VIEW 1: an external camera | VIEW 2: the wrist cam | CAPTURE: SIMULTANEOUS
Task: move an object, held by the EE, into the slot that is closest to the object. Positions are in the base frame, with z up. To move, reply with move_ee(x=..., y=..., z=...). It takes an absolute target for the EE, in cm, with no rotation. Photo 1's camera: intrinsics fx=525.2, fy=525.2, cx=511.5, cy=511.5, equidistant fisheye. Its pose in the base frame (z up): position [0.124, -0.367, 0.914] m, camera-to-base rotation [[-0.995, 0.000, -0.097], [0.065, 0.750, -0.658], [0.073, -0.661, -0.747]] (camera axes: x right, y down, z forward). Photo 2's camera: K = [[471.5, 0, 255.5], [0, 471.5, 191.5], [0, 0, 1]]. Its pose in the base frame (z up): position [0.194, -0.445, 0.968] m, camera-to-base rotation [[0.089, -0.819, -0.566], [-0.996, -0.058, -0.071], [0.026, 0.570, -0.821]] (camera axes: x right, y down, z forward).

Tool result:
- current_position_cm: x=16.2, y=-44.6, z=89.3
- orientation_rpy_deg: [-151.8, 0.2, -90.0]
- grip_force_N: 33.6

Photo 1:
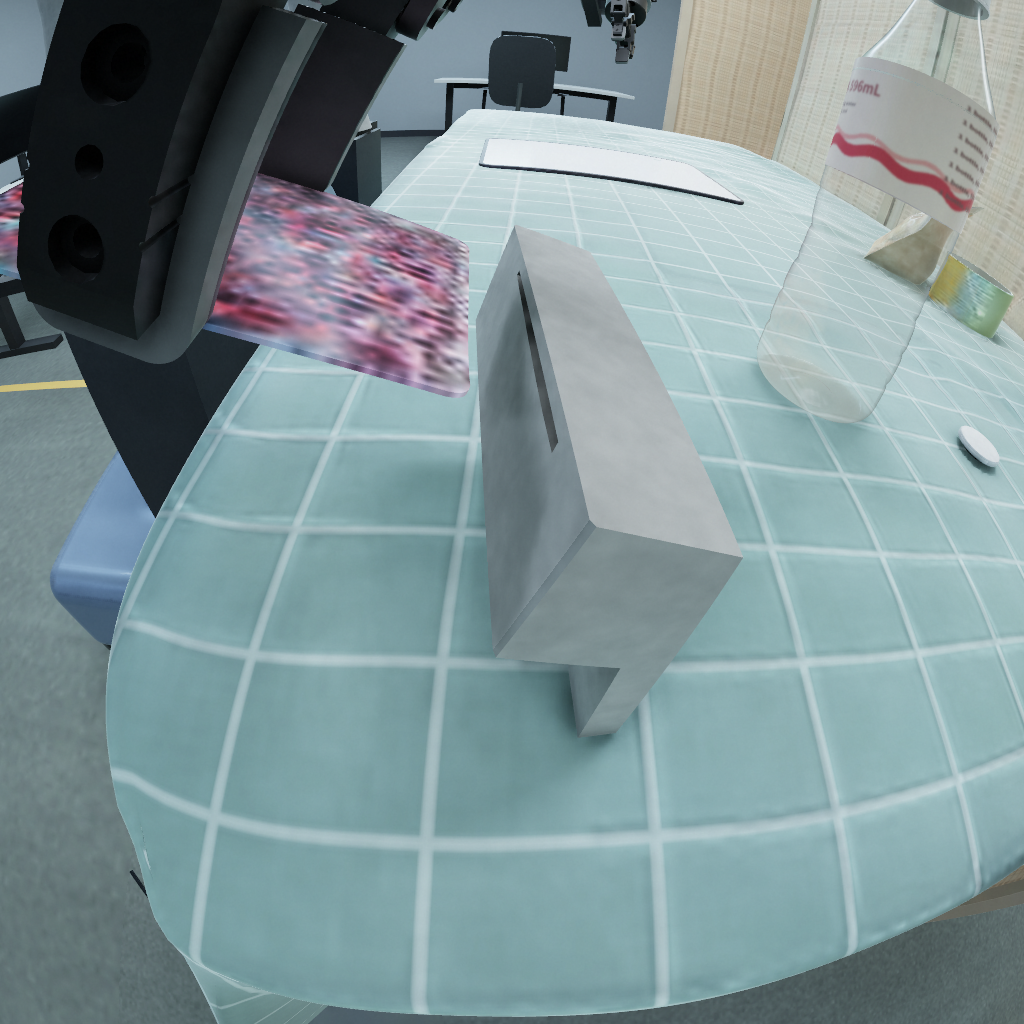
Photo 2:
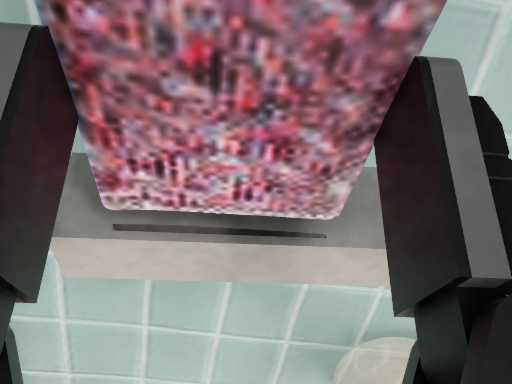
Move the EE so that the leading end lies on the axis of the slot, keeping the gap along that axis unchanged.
move_ee(x=16.3, y=-44.6, z=89.0)
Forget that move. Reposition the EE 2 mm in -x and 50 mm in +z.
move_ee(x=16.0, y=-44.6, z=94.3)
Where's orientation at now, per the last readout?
[-151.8, 0.2, -90.0]
